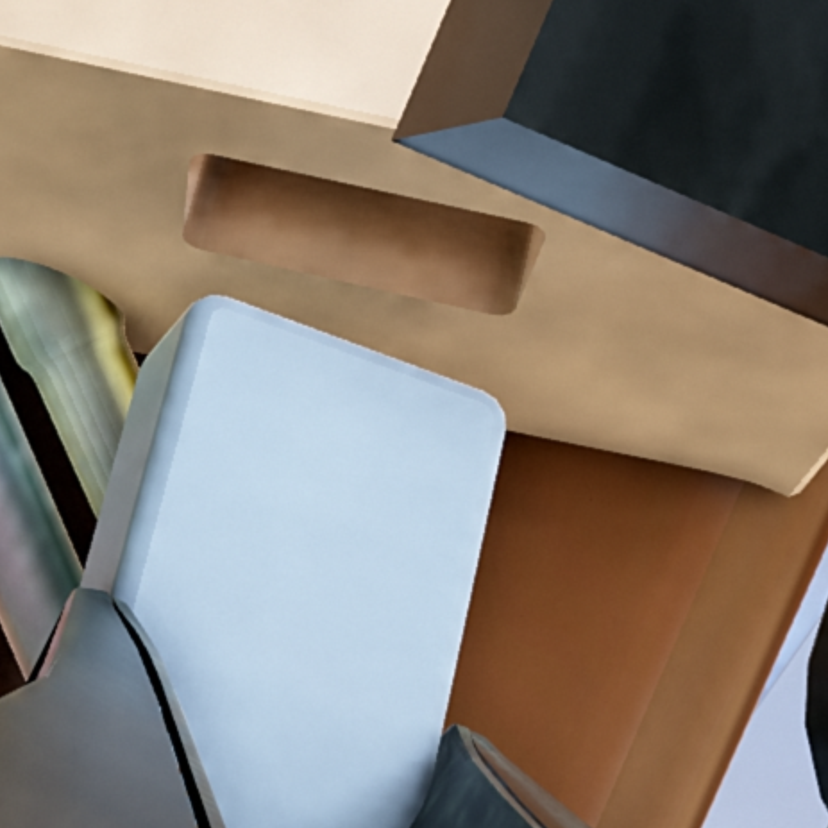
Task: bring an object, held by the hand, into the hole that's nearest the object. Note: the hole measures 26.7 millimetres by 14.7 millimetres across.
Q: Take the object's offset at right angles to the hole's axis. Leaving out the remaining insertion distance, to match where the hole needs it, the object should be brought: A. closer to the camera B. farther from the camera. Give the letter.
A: A
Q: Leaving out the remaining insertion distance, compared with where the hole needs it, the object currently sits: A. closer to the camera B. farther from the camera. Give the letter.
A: B
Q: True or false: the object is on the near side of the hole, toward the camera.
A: False
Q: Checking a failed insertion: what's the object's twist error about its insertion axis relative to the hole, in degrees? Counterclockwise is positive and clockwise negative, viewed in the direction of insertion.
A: -16°
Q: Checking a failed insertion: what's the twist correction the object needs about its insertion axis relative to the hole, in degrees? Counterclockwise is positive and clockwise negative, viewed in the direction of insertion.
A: 16°
